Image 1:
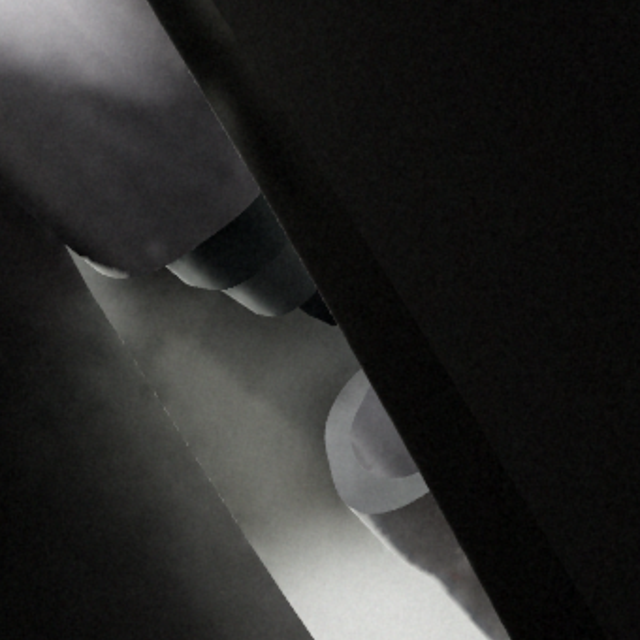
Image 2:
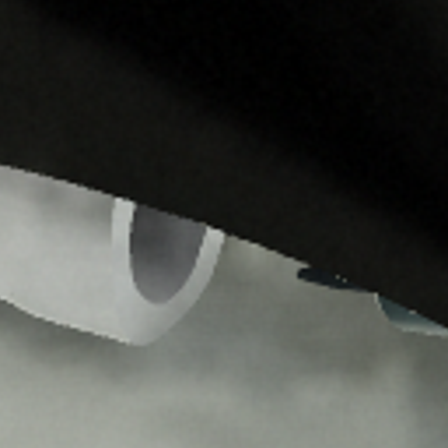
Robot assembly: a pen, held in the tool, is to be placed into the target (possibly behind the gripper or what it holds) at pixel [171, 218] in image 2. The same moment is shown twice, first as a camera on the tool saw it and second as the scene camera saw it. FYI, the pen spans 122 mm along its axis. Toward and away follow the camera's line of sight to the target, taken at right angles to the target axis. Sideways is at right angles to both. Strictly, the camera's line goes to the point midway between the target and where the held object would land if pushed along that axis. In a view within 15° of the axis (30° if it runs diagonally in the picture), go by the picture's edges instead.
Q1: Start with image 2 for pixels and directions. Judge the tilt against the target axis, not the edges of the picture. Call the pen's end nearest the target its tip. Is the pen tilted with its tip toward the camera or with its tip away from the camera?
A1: It's tilted 8° with its tip away from the camera.

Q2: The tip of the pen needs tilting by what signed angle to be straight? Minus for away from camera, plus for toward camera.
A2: +8°

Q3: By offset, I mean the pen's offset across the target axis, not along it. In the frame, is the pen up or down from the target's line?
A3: It's down from the line in the frame.

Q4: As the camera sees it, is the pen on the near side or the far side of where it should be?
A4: the far side

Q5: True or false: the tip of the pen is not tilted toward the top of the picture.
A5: True
